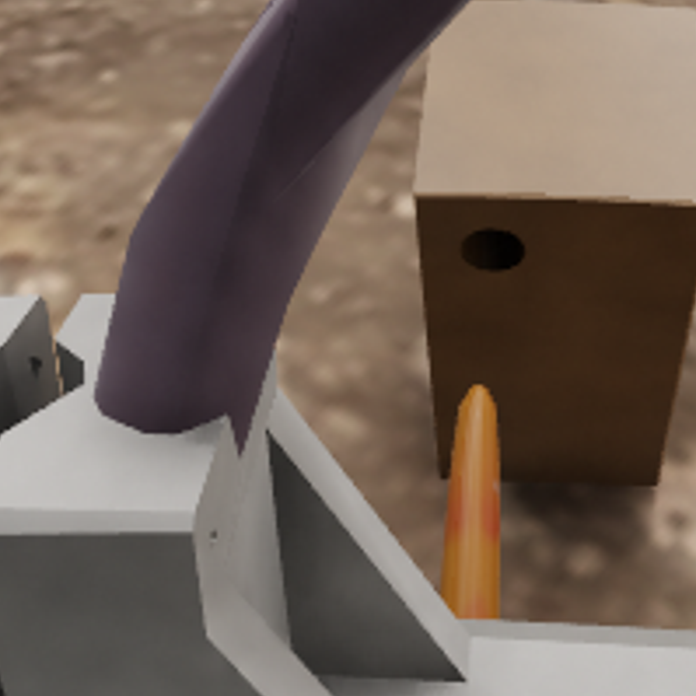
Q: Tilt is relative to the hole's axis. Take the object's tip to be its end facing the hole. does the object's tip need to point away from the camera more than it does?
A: yes
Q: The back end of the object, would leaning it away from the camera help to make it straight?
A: No
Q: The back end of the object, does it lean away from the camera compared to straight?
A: Yes
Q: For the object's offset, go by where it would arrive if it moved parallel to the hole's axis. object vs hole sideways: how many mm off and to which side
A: 0.7 mm, left
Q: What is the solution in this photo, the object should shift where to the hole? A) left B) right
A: B
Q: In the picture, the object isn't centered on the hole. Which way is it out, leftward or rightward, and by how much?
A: Leftward, 0.7 mm
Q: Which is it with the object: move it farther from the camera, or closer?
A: Move it closer to the camera, 2.1 mm.
